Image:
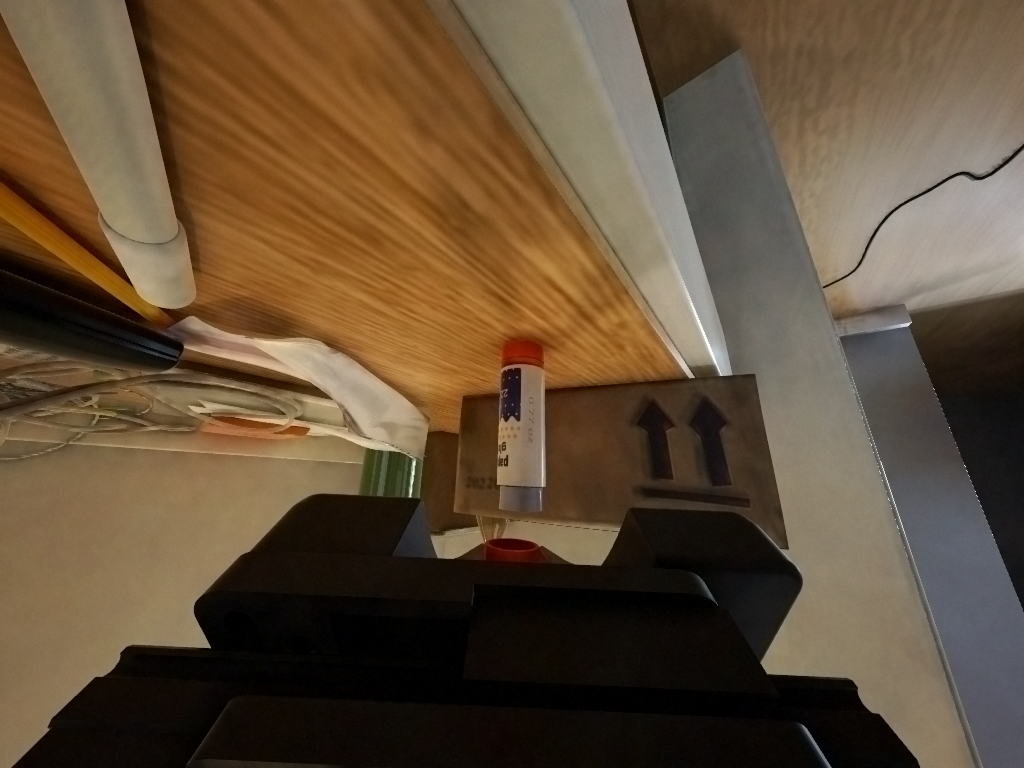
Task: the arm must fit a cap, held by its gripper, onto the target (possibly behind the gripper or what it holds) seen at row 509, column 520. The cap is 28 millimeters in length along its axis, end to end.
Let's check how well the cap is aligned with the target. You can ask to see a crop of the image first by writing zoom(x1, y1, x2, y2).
zoom(450, 490, 550, 590)
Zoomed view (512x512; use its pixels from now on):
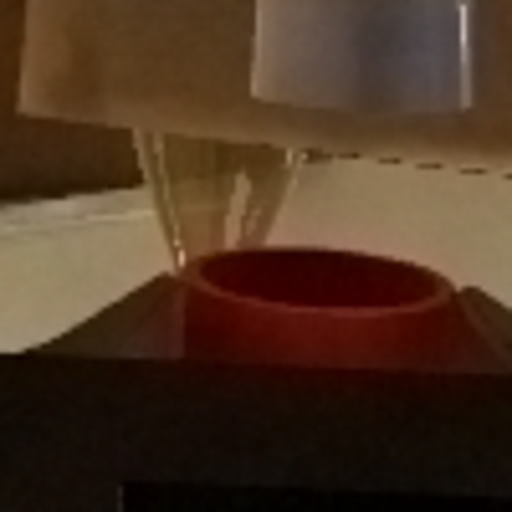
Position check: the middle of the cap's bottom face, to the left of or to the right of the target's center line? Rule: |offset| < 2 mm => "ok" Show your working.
Leading end at (318, 277), target at (361, 99)
Gap along the axis ≈ 16.0 mm
Pushed straight on, it lands at (325, 97)
Its miss has a component of 36.3 px to the left
Scale that way ≈ 10.05 px/mm
Offset = 36.3 / 10.05 = 3.6 mm
Answer: left
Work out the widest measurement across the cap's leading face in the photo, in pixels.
279
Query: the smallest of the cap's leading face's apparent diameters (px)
66
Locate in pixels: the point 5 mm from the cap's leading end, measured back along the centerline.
(315, 335)
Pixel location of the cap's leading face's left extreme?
(180, 266)
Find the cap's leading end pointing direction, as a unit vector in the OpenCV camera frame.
[0.06, -0.96, 0.28]
